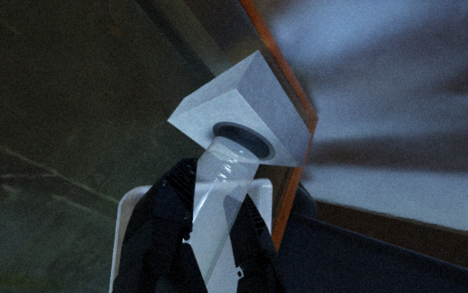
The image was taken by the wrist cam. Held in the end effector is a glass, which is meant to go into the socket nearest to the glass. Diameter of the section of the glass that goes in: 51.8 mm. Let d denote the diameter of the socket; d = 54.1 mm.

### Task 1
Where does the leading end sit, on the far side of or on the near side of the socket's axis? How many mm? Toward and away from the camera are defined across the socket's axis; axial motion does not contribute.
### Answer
Hard to tell from this view: somewhere between 2.0 mm to the near side and 9.0 mm to the far side. I'd look again from closer, or from another side.
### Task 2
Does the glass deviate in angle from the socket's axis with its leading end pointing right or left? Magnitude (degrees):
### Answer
4 degrees right
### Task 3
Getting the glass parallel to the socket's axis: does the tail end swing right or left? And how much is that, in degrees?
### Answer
4 degrees right
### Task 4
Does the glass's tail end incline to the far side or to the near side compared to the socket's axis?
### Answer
Far side
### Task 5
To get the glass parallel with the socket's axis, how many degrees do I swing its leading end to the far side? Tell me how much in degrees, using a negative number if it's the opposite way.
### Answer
9
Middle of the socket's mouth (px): (242, 143)
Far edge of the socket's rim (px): (238, 152)
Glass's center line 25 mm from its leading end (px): (224, 172)
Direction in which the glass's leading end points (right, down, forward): [0.50, -0.84, 0.22]
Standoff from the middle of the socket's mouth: 6.1 mm
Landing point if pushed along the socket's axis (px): (240, 144)
